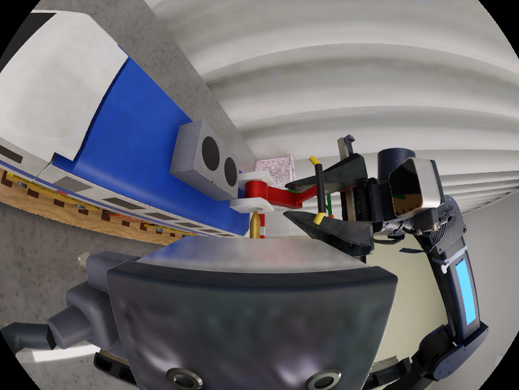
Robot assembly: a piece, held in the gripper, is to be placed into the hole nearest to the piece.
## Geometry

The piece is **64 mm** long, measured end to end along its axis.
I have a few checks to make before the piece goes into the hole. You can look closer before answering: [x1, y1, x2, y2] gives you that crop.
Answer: [200, 180, 300, 280]
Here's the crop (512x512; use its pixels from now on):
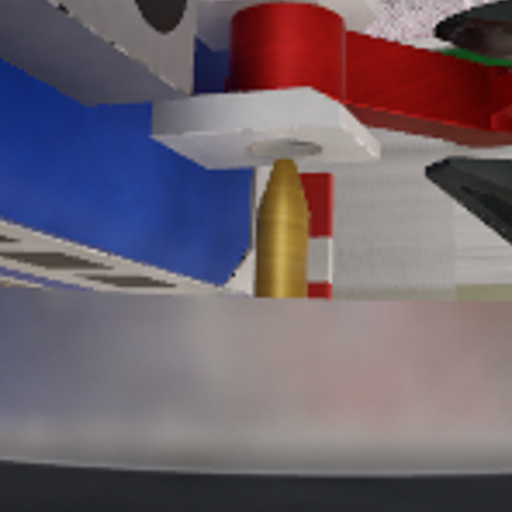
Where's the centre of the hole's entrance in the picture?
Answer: [285, 147]
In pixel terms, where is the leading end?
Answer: [284, 161]
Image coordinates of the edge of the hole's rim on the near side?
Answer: [286, 139]
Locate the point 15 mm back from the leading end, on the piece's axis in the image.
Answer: [281, 258]
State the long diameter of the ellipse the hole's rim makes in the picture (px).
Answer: 67 px
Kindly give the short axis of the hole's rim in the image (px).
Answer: 15 px
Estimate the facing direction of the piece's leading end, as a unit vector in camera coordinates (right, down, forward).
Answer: [0.03, -0.96, 0.27]
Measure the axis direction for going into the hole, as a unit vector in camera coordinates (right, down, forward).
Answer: [0.04, -0.95, 0.30]
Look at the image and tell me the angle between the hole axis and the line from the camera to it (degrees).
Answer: 76.7°
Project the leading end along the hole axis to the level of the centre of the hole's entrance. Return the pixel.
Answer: [285, 153]
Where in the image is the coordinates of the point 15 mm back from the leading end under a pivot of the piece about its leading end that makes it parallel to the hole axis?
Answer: [280, 258]
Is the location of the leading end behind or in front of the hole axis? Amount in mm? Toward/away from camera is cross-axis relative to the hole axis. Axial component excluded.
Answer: Can't tell exactly from this view: somewhere between 3 mm in front and 7 mm behind. I'd look again from closer, or from another side.
